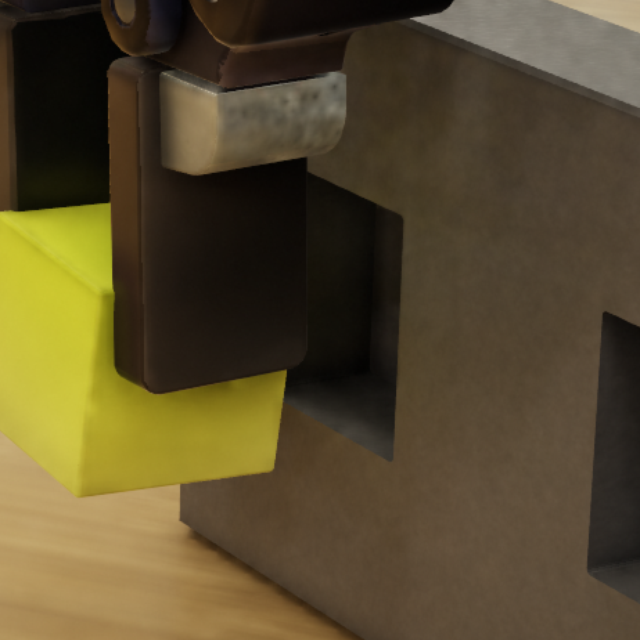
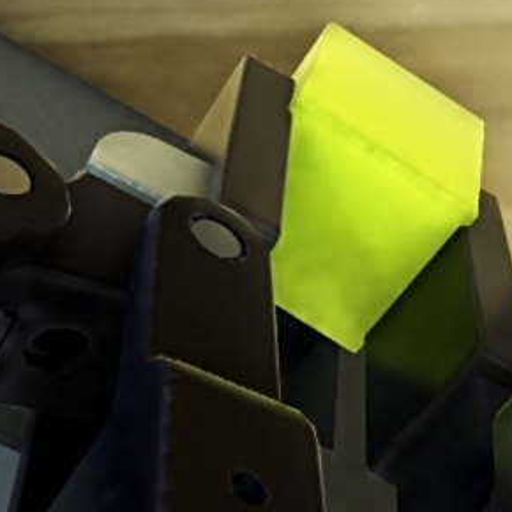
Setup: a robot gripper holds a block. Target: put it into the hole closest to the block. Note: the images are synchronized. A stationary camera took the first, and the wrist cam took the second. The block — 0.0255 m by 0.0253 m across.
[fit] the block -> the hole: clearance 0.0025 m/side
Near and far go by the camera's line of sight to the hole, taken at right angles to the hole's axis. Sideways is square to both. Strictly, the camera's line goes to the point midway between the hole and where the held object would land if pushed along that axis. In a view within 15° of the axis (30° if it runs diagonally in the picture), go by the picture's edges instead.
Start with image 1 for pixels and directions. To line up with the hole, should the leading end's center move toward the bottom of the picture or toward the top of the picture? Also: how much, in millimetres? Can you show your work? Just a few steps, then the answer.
Leading end at (233, 331), hole at (330, 306)
Gap along the axis ≈ 14.8 mm
Pushed straight in, it lands at (339, 314)
Its miss has a component of 9.7 px toward the bottom of the picture
Scale that way ≈ 8.33 px/mm
Offset = 9.7 / 8.33 = 1.2 mm
Final answer: Up, 1.2 mm

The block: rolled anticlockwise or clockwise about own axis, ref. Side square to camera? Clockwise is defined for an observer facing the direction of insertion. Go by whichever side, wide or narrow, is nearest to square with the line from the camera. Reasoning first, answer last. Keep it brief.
Across its leading end, its midline runs from (220, 429) to (245, 230)
Square to the camera, that would run from (245, 438) to (220, 223)
So it's rolled about 26° clockwise
Final answer: Clockwise

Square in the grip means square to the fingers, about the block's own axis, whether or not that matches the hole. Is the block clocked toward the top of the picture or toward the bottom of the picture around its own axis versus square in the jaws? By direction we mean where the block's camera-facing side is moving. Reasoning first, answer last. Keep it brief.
Across its leading end, its midline runs from (220, 429) to (245, 230)
Square in the fingers, that would run from (227, 434) to (238, 226)
So it's rolled about 7° toward the bottom of the picture
Final answer: Down

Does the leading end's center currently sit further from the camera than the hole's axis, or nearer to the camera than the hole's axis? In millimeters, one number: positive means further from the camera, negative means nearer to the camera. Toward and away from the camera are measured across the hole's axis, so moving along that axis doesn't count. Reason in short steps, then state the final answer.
Image 1: leading end at (233, 331), hole at (330, 306)
Image 2: leading end at (291, 250), hole at (249, 329)
Let g be the gap along the axis, d the offset away from image 1's camera, and s the offset downward in image 1
s ≈ 1.2 mm
In image 1 it looks 11.7 mm out along the axis: 0.86 g + 0.51 d = 11.7
In image 2 it looks -2.2 mm across the axis (right is positive): 0.79 d - 0.62 s = -2.2
Solving: g = 14.7 mm, d = -1.8 mm
Final answer: -1.8

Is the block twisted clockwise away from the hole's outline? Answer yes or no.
Yes

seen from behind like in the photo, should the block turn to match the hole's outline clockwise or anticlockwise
anticlockwise

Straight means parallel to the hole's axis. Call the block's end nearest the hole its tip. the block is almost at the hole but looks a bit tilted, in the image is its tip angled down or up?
its tip is angled down.

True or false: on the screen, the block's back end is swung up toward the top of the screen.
True
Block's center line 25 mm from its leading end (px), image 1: (46, 352)
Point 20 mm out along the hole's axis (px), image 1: (185, 328)
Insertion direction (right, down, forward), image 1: [0.87, -0.14, 0.48]
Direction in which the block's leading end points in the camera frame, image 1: [0.86, -0.10, 0.50]
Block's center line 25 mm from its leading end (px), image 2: (393, 119)
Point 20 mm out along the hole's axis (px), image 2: (324, 233)
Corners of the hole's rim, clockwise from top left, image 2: (176, 221), (341, 312), (333, 451), (136, 349)
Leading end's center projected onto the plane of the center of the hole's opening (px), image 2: (237, 320)

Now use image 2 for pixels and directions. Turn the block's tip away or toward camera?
toward
